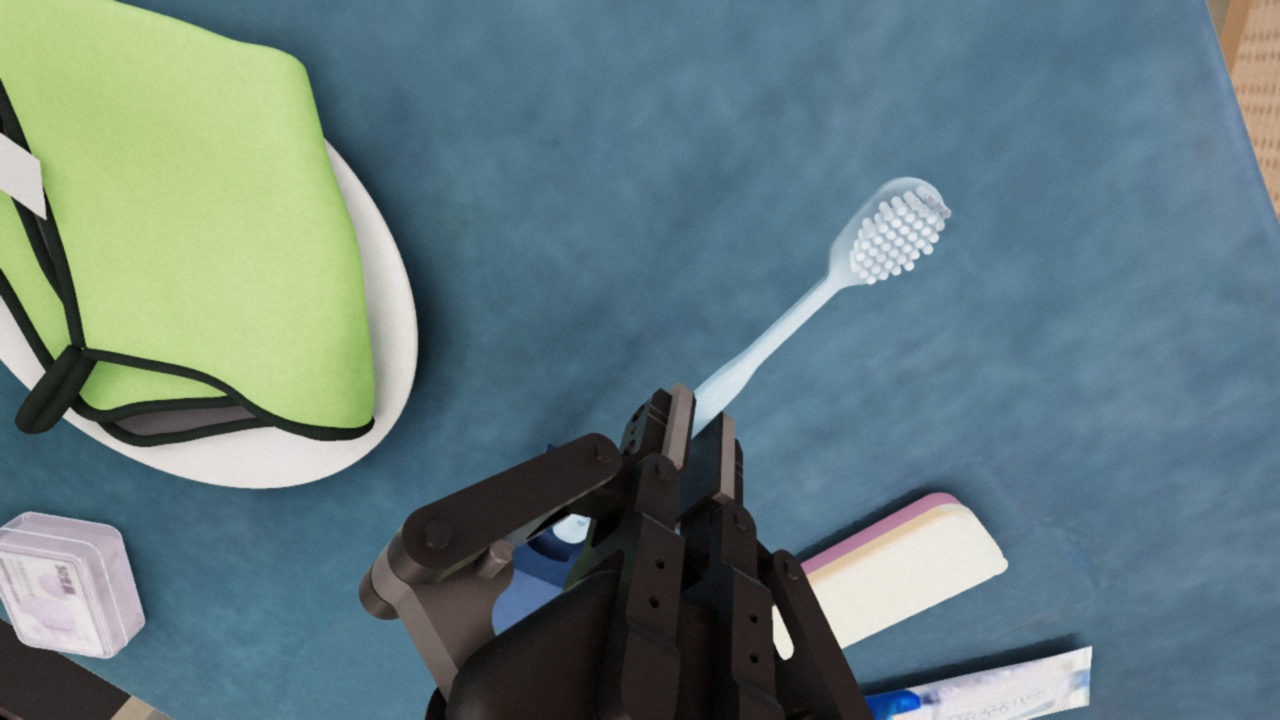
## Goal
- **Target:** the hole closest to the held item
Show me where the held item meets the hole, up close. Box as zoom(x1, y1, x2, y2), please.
zoom(510, 460, 630, 580)
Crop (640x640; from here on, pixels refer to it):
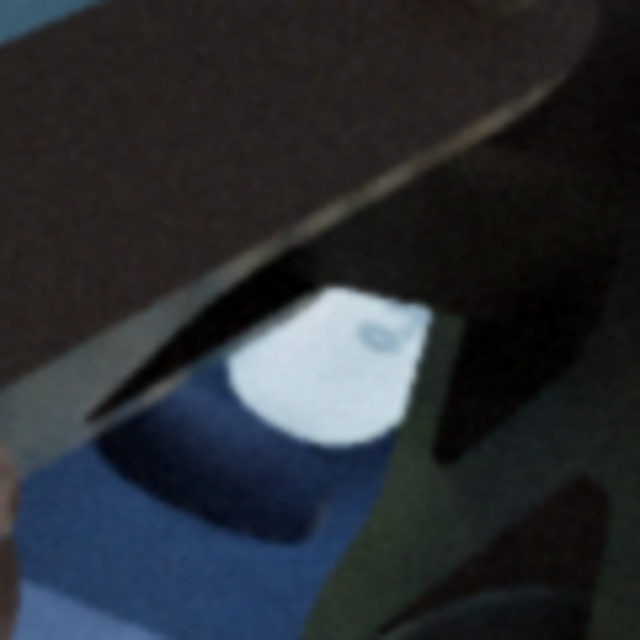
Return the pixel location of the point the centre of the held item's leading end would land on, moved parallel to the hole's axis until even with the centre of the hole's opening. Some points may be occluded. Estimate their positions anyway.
[261, 422]
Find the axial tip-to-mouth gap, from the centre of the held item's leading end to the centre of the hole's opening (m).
0.0016
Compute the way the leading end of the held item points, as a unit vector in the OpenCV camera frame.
[-0.58, 0.61, 0.54]
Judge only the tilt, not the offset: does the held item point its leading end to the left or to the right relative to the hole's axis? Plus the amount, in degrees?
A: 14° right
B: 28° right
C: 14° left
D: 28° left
C
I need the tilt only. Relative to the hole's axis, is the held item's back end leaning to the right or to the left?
right
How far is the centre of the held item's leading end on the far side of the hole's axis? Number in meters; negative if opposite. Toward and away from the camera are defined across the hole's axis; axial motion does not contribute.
0.0058
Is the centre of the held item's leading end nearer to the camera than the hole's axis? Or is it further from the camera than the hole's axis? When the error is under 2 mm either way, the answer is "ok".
further
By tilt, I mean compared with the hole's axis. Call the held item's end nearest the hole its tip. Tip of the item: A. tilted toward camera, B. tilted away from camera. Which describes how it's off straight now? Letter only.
B
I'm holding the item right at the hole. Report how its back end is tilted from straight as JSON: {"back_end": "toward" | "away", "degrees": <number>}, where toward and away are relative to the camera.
{"back_end": "toward", "degrees": 10}
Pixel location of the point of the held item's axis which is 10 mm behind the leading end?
[334, 352]
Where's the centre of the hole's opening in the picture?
[213, 457]
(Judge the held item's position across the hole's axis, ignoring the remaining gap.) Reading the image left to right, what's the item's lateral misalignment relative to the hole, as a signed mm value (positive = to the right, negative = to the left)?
+2.0 mm
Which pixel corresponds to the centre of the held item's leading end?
[268, 409]
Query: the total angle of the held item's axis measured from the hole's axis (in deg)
17
